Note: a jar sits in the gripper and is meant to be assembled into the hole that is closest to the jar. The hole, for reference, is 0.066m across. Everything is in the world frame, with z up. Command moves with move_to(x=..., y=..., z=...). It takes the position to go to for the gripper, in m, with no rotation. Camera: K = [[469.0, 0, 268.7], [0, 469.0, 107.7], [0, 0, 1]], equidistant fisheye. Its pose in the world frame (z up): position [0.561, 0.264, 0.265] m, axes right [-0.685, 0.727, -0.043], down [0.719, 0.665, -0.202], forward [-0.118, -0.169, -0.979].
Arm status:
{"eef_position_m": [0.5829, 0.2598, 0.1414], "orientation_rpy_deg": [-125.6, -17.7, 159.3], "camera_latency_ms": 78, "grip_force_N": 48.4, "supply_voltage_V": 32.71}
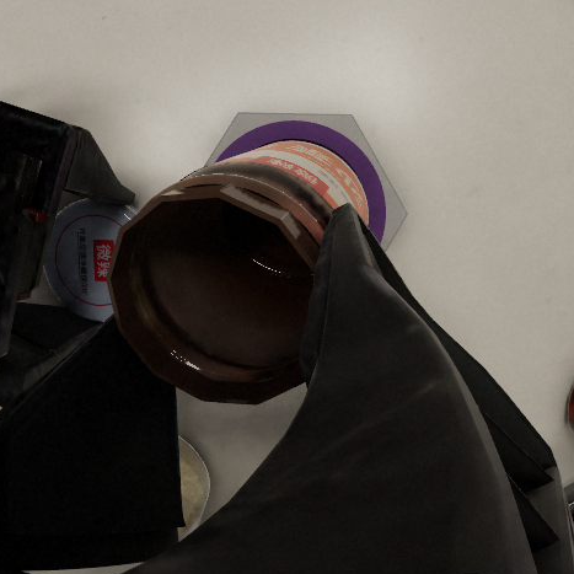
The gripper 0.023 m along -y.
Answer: move_to(x=0.5829, y=0.2368, z=0.1414)
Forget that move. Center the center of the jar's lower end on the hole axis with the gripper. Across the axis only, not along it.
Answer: move_to(x=0.5836, y=0.2593, z=0.1414)
